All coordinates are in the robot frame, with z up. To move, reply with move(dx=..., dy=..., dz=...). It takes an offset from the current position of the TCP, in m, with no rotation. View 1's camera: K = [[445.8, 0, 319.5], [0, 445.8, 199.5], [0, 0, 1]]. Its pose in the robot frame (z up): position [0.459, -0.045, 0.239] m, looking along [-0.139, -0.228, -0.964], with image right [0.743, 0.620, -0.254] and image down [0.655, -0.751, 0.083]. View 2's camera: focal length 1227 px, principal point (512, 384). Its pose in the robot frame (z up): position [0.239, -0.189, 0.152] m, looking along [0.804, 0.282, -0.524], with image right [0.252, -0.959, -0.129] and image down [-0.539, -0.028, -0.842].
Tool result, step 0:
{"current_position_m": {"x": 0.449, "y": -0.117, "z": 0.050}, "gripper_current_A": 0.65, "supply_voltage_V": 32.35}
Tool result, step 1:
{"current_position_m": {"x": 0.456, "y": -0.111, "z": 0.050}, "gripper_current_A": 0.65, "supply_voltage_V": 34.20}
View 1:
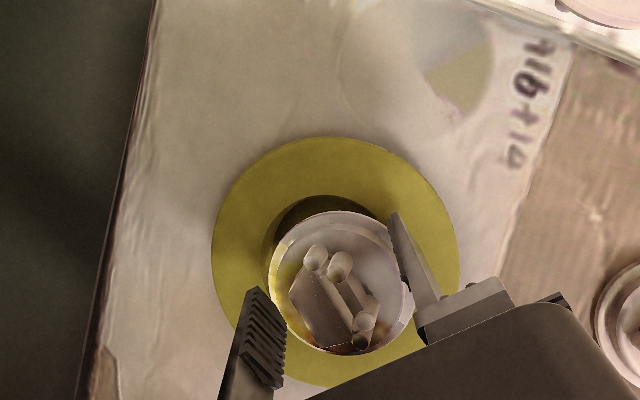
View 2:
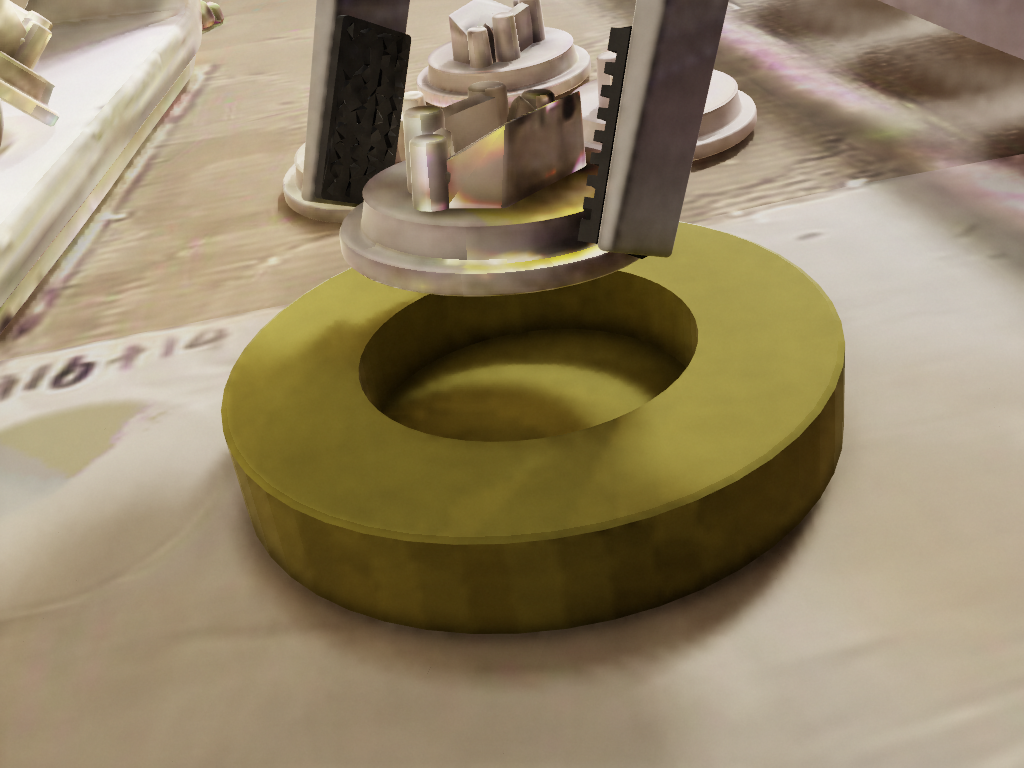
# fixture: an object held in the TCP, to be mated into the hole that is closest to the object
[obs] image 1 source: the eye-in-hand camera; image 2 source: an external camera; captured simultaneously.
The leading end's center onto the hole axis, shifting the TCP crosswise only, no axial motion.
move(dx=-0.011, dy=-0.006, dz=0.000)
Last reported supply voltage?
34.20 V
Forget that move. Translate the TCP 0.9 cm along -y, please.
move(dx=0.000, dy=-0.009, dz=0.000)
